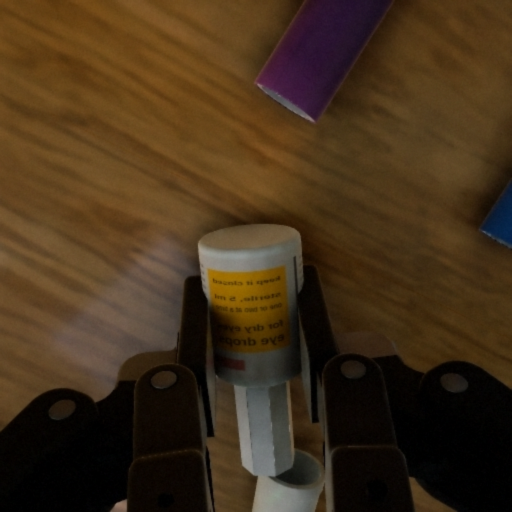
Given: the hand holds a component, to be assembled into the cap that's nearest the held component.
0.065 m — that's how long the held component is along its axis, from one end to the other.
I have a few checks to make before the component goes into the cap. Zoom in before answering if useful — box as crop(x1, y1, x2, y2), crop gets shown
crop(140, 252, 400, 512)
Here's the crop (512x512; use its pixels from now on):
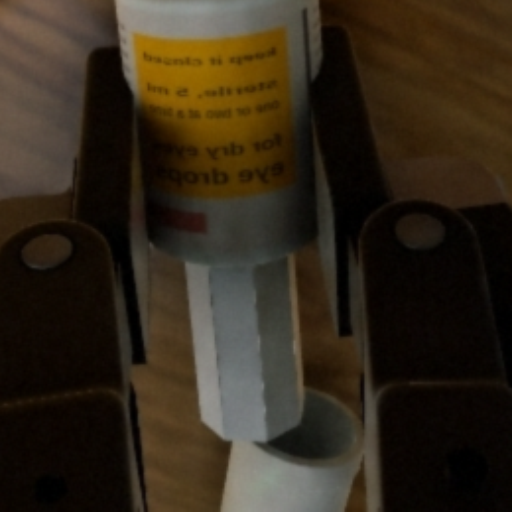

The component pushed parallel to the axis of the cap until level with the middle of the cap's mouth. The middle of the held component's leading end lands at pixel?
(247, 435)

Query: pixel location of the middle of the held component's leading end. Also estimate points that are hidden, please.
(253, 409)

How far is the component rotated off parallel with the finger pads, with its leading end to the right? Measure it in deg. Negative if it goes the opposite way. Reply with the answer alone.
0

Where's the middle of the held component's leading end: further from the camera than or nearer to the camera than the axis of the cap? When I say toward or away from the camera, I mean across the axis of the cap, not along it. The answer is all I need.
Nearer

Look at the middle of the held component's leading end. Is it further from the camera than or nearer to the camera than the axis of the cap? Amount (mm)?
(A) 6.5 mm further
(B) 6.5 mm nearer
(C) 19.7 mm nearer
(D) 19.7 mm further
B

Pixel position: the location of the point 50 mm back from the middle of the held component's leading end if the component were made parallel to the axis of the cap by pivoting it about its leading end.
(325, 79)

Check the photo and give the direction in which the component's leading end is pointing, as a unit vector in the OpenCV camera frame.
[0.08, 0.95, 0.29]

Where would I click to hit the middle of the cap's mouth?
(301, 422)

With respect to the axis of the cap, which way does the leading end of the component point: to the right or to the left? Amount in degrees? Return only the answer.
Right, 15 degrees

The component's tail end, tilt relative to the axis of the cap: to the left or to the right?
Left
